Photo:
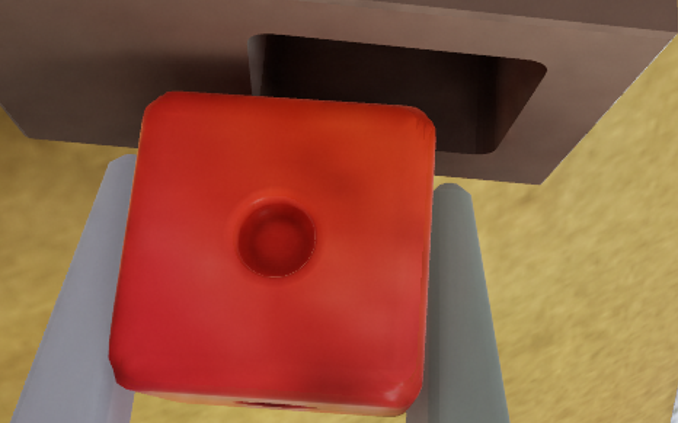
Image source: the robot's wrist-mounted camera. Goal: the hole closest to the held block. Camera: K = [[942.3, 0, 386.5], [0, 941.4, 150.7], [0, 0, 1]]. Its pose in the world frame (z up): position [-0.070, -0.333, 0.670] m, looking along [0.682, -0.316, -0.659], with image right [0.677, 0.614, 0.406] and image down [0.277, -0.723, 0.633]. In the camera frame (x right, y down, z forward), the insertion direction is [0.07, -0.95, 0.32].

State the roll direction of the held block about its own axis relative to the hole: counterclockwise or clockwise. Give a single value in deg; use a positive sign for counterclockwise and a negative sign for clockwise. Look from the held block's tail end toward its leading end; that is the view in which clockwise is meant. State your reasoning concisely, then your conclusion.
Across its leading end, its midline runs from (176, 129) to (428, 146)
Matched to the hole, that would run from (174, 126) to (427, 149)
So it's rolled about 5° counterclockwise
=> 5
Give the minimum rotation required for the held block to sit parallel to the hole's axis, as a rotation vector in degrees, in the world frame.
[-1, 0, 0]
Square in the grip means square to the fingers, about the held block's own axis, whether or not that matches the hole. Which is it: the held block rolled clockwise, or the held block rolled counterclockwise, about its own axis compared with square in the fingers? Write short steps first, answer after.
Across its leading end, its midline runs from (176, 129) to (428, 146)
Square in the fingers, that would run from (173, 125) to (426, 150)
So it's rolled about 7° counterclockwise
=> Counterclockwise
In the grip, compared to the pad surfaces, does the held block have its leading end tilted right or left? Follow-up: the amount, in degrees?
0°
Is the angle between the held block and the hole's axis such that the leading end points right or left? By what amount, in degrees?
0°
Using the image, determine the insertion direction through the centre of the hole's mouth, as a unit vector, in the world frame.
[0.00, 0.62, -0.78]
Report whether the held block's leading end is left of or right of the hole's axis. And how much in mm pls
10.5 mm left
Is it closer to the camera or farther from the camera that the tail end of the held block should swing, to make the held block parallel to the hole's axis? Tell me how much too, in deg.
1° closer
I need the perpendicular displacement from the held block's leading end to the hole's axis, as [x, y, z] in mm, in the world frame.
[5.0, 7.8, 6.2]
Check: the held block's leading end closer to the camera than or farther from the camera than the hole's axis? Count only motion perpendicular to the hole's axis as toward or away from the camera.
Farther
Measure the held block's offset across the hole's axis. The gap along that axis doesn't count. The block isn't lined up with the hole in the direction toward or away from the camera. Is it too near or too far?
Too far
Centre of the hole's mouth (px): (386, 102)
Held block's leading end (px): (301, 137)
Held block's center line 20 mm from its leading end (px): (286, 290)
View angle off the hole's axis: 68°
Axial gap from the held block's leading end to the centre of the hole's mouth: 4.4 mm
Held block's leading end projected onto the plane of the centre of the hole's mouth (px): (304, 106)
